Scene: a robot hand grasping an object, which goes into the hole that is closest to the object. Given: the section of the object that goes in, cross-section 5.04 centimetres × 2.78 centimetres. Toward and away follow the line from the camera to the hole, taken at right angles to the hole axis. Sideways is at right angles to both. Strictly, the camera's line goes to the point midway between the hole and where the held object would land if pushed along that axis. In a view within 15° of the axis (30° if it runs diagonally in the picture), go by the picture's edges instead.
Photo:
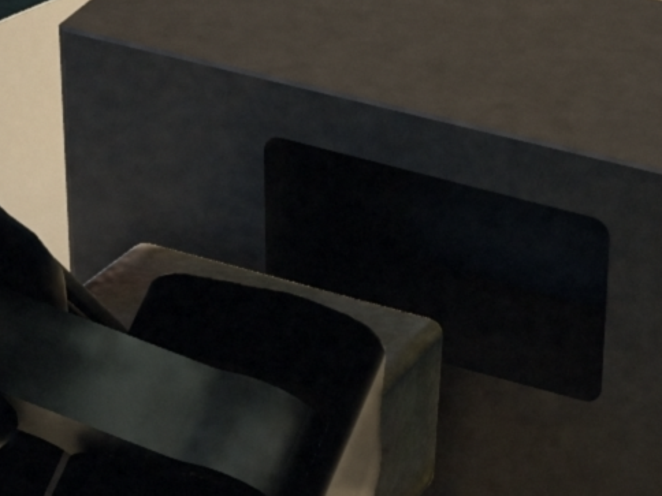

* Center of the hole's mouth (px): (431, 269)
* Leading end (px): (287, 358)
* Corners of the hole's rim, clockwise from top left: (264, 133), (611, 219), (600, 405), (265, 315)
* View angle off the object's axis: 37 degrees
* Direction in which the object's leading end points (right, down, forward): [0.38, -0.33, 0.86]
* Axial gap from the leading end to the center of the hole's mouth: 8.7 mm
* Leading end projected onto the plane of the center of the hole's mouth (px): (314, 328)

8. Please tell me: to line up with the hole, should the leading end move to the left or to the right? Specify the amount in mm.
Right, 7.1 mm

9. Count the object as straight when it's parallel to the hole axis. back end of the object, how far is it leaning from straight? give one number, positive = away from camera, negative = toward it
-6°

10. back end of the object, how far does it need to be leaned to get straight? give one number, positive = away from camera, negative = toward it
+6°

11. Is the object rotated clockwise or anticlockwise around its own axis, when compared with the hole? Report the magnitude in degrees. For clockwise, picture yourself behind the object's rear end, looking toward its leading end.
0 degrees

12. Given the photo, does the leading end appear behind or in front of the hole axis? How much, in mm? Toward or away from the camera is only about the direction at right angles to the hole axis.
Behind, 23.4 mm

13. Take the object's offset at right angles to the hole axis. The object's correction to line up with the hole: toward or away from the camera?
Toward
